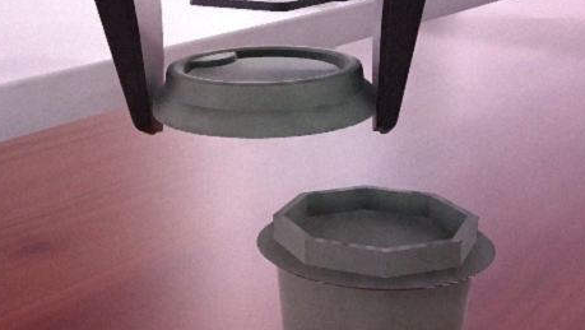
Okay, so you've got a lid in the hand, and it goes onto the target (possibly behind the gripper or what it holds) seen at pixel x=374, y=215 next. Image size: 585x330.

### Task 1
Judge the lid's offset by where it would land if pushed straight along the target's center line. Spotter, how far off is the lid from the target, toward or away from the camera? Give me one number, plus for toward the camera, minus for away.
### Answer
-11.4 mm

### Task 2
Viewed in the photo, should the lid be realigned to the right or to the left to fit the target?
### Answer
Right
